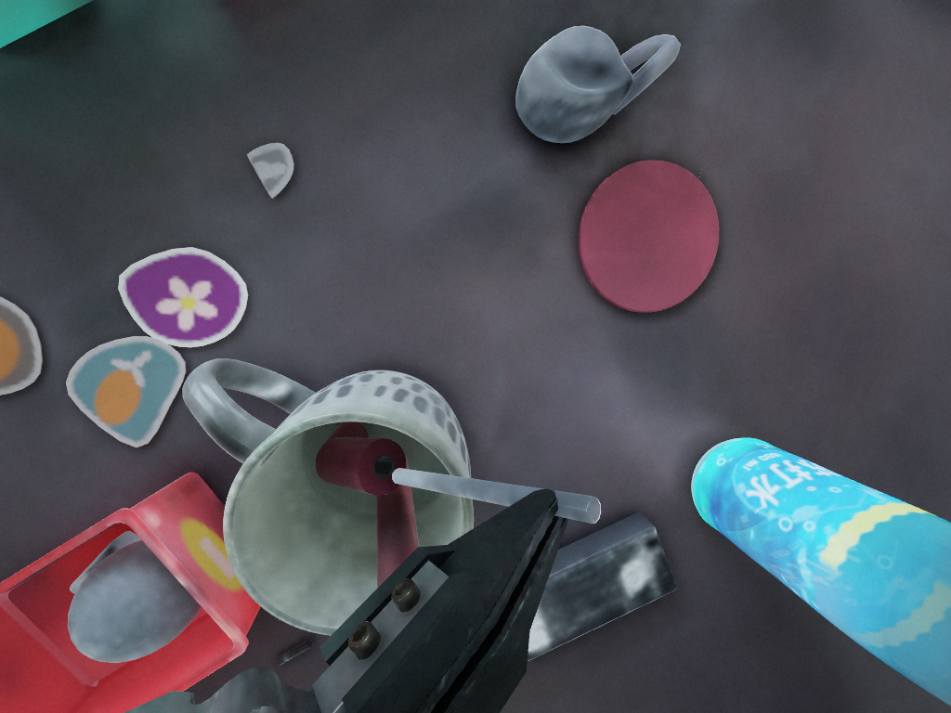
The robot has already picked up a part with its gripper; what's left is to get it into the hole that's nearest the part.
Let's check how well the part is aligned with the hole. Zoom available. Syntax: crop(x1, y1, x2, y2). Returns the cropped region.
crop(360, 420, 460, 520)
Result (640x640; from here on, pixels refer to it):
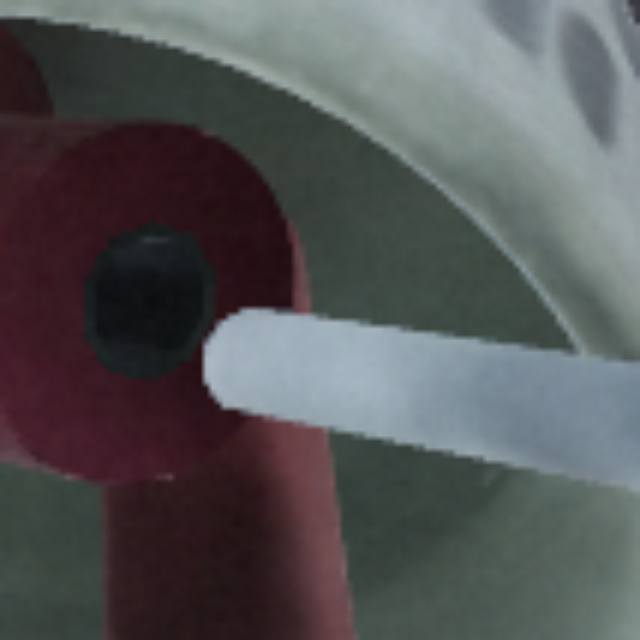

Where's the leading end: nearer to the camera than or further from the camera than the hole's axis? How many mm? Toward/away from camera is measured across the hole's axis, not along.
2.6 mm further

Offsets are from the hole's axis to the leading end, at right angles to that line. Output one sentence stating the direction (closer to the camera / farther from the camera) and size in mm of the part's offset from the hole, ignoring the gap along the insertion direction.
The part is 2.6 mm farther from the camera.

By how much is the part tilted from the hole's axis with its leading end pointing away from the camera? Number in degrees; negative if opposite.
1
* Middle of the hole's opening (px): x=149, y=301
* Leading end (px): x=241, y=358
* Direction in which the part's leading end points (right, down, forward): [-0.68, 0.13, 0.72]
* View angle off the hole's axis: 32°
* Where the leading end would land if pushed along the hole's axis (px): x=173, y=347
